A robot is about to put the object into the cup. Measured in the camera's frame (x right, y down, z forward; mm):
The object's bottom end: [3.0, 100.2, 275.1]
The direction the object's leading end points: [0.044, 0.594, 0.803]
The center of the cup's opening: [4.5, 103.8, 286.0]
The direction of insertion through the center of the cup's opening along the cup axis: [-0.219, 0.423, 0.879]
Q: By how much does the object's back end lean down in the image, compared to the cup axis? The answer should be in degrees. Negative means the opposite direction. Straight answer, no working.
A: -11
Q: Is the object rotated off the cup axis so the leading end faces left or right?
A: right
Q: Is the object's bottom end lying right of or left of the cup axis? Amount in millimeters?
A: 3.9 mm left
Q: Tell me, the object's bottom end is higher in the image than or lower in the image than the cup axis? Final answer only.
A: lower
